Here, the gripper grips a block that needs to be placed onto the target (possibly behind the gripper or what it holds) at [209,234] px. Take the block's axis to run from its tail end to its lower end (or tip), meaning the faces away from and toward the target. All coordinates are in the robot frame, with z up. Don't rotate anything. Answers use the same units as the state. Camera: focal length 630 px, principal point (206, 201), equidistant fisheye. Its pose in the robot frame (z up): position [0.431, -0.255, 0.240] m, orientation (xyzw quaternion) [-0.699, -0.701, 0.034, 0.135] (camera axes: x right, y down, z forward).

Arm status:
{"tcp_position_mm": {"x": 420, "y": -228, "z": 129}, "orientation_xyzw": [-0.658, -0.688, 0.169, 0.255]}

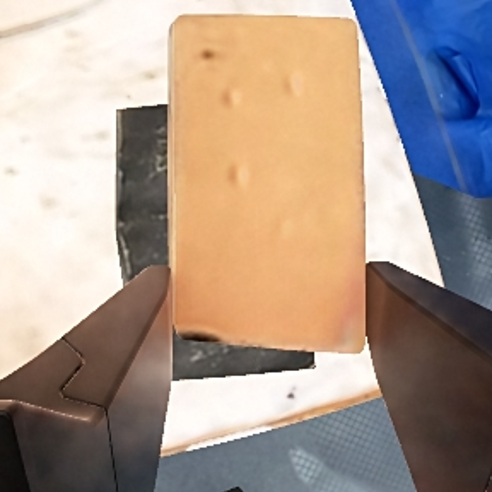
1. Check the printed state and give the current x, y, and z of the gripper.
{"x": 420, "y": -228, "z": 129}
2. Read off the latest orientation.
[-0.658, -0.688, 0.169, 0.255]
